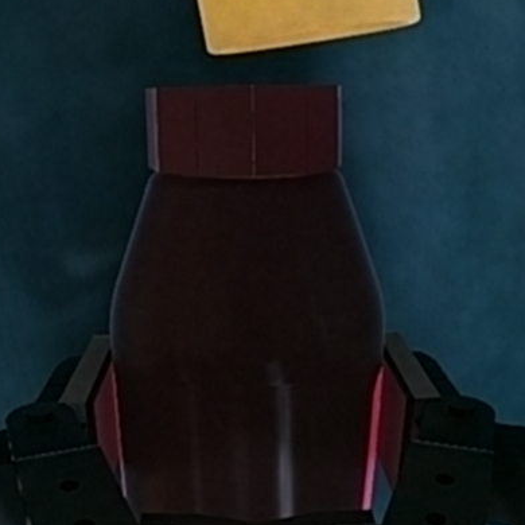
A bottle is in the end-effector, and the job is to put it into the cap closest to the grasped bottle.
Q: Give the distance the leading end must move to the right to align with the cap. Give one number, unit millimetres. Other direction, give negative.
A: 15.2
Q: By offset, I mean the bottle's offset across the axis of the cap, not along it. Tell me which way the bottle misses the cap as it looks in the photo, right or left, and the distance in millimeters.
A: Left, 15.2 millimeters
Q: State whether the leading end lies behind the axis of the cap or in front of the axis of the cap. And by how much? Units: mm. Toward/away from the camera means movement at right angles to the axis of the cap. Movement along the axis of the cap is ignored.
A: Can't tell exactly from this view: somewhere between 11.0 mm in front and 4.0 mm behind. A closer look or another angle would help.
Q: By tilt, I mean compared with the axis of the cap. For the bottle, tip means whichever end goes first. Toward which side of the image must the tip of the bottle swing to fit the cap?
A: Left
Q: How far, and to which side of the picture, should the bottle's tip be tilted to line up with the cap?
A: 9° to the left
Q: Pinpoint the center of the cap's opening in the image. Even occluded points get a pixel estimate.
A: (314, 36)
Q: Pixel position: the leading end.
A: (244, 85)
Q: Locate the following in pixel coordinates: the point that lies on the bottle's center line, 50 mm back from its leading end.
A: (247, 334)
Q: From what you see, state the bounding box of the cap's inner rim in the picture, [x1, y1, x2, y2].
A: [221, 21, 409, 52]
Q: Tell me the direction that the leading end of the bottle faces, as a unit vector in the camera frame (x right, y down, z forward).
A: [-0.03, -0.96, -0.28]
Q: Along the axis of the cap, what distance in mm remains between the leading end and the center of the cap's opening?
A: 7.5 mm
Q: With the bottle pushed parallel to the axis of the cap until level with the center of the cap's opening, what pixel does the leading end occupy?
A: (236, 46)
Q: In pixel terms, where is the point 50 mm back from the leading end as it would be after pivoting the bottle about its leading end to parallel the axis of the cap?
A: (286, 330)
